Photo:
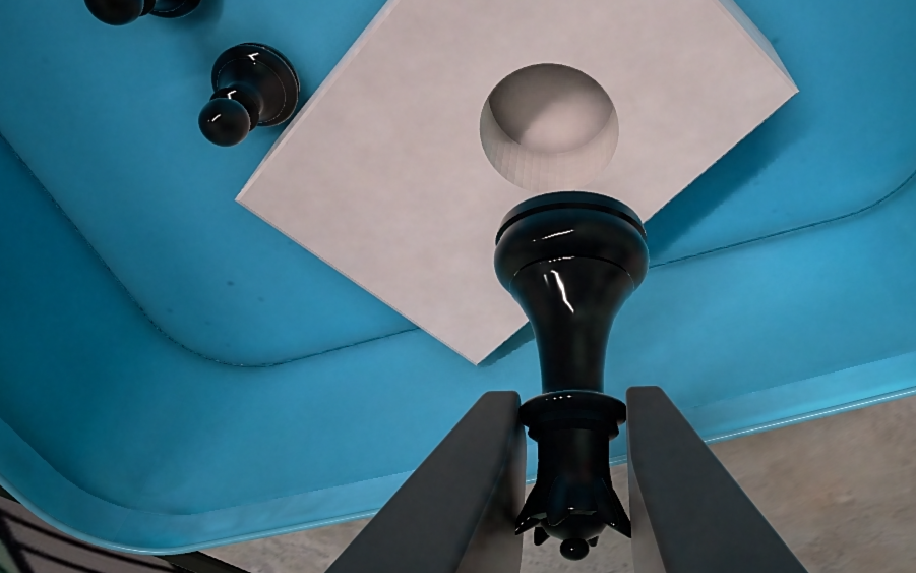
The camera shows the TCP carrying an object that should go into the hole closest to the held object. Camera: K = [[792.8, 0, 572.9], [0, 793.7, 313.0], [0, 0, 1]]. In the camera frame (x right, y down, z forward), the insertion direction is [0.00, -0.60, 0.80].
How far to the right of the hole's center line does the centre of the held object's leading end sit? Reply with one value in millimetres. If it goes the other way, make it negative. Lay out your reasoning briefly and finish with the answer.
Leading end at (571, 231), hole at (549, 132)
Gap along the axis ≈ 36.9 mm
Pushed straight in, it lands at (571, 116)
Its miss has a component of 21.9 px to the right
Scale that way ≈ 5.94 px/mm
Offset = 21.9 / 5.94 = 3.7 mm
Final answer: 3.7
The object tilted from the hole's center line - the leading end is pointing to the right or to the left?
Left
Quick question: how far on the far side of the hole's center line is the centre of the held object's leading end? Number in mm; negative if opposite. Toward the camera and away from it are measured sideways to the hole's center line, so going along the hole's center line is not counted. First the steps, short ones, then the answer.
Leading end at (571, 231), hole at (549, 132)
Gap along the axis ≈ 36.9 mm
Pushed straight in, it lands at (571, 116)
Its miss has a component of 16.2 px nearer to the camera
Scale that way ≈ 5.6 px/mm
Offset = 16.2 / 5.6 = 2.9 mm
Final answer: -2.9
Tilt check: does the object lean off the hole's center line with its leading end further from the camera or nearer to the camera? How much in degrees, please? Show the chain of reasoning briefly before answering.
Leading end at (571, 231)
30 mm back along its center line: (573, 456)
If it were straight, that would be at (570, 387)
The difference has a component of 90.2 px further from the camera
At about 6.72 px/mm, that's 90.2 / 6.72 = 13.4 mm
Its rear end leans asin(13.4 / 30) = 27° that way, so its leading end points nearer to the camera
Final answer: Nearer, 27°
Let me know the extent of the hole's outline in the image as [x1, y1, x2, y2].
[479, 63, 618, 194]
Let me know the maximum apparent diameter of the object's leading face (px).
148 px
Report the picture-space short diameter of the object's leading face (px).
80 px
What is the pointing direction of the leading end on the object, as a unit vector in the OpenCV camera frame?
[-0.01, -0.90, 0.44]
